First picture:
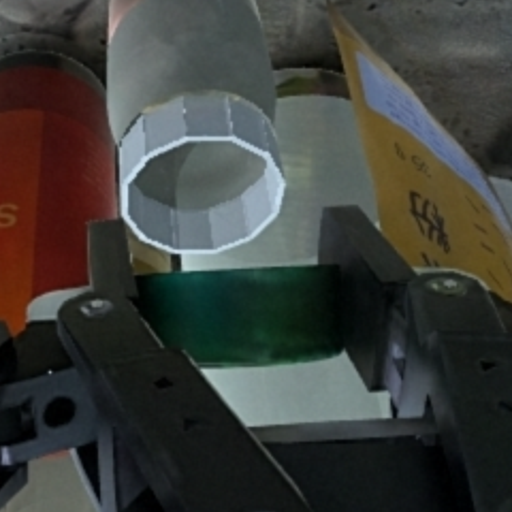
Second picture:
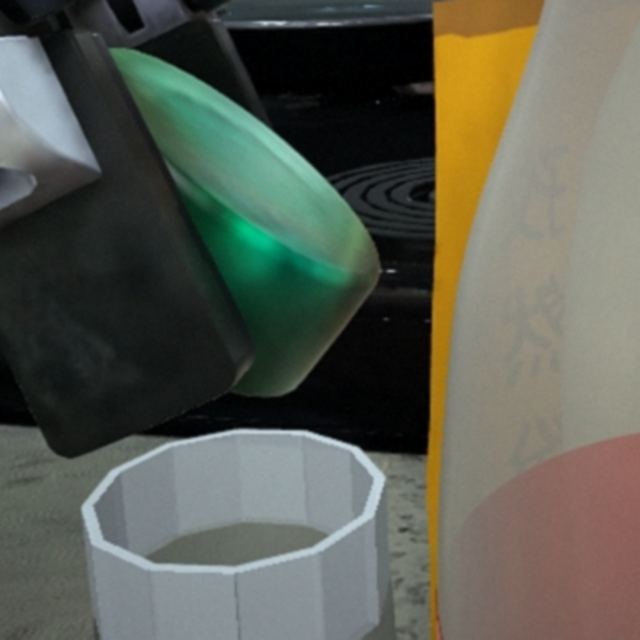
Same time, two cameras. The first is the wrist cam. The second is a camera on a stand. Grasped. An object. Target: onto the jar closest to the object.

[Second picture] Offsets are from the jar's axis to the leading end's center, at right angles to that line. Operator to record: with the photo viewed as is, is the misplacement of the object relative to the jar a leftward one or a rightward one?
Leftward

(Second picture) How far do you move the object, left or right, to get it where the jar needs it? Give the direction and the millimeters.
7 mm right

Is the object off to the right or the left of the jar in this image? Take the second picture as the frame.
The left

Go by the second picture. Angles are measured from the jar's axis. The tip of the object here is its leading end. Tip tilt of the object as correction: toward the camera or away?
As correction, the tip should be tilted 11° toward the camera.

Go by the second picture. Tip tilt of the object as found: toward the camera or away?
As found, the tip is tilted 11° away from the camera.

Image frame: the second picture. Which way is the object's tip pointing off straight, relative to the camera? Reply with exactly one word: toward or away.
away

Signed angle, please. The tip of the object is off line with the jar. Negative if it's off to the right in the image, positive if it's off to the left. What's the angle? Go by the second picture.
39°

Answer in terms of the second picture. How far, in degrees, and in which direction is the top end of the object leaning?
39° to the right

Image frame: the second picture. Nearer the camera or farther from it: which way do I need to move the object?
Nearer the camera.

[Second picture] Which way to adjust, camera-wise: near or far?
Near.

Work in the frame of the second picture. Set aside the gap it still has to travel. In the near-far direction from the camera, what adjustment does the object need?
Move it nearer the camera.
